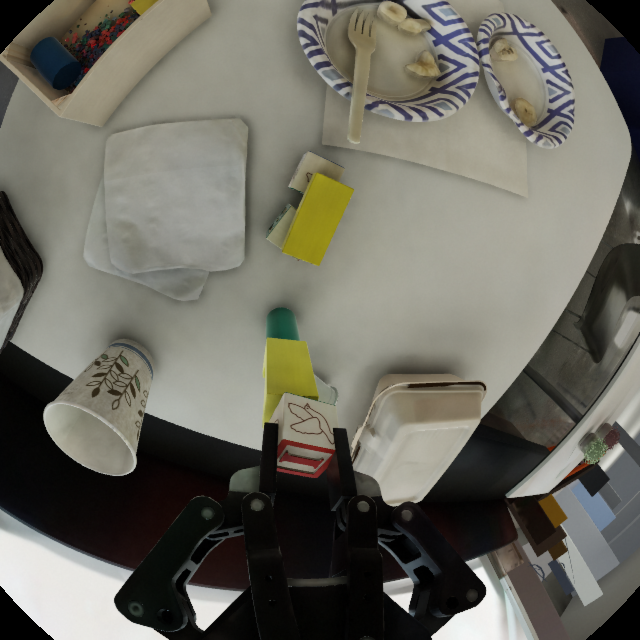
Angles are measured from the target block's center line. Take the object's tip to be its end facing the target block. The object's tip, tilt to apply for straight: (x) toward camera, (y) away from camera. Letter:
y
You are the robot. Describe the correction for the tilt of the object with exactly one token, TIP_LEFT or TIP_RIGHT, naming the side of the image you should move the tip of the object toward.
TIP_LEFT
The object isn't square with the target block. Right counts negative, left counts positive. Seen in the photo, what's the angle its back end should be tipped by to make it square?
-6°
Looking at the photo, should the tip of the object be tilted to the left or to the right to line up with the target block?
To the left.
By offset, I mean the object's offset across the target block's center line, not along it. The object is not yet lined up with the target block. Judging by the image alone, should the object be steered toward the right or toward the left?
Toward the left
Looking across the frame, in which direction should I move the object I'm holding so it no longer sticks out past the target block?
To the left.
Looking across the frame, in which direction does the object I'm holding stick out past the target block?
To the right.
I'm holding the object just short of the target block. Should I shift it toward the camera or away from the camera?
I should shift it away from the camera.
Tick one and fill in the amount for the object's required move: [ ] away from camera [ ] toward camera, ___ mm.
Away from camera, 3 mm
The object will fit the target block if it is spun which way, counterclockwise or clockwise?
counterclockwise
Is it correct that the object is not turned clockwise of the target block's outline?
No
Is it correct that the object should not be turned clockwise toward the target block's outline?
Yes
